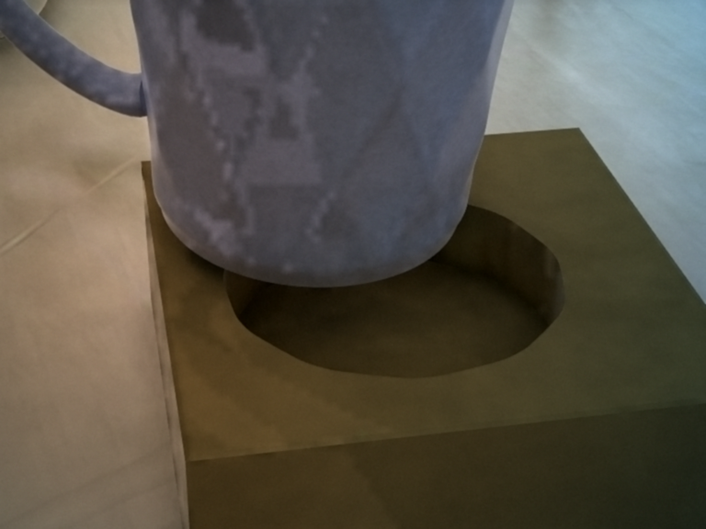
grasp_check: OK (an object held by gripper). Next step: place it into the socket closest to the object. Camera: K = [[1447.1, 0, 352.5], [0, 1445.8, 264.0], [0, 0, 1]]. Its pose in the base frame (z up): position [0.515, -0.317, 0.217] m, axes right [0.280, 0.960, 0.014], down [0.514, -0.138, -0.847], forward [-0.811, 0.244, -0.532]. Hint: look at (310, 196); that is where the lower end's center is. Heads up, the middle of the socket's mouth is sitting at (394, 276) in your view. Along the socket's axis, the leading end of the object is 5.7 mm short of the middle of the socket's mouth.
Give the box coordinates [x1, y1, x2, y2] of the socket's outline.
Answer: [224, 192, 563, 376]

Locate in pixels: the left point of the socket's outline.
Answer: (223, 273)

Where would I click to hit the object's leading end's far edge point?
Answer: (315, 119)

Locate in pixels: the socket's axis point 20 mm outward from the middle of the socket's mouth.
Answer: (397, 194)

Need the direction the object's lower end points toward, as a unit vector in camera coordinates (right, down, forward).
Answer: [-0.06, 0.80, 0.59]

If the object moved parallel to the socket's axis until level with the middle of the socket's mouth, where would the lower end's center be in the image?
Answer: (310, 218)

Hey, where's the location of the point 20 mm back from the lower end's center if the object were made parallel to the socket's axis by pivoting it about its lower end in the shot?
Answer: (310, 116)

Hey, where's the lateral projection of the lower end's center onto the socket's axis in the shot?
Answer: (395, 253)

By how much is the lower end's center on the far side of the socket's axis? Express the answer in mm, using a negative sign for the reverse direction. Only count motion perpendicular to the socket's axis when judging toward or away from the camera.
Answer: 24.1

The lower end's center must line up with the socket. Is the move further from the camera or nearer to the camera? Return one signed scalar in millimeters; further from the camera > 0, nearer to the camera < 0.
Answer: -24.1

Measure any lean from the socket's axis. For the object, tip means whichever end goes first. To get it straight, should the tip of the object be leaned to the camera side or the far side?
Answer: Lean it 4° to the camera side.

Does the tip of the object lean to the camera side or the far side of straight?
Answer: It leans to the far side, by 4°.

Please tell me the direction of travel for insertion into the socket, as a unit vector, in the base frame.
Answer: [0.00, 0.00, -1.00]

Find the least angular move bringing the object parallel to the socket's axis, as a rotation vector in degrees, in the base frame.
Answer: [2, -5, 0]

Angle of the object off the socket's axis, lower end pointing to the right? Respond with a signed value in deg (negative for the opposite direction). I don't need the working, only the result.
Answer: -3

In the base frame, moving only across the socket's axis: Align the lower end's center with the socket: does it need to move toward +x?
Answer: Yes
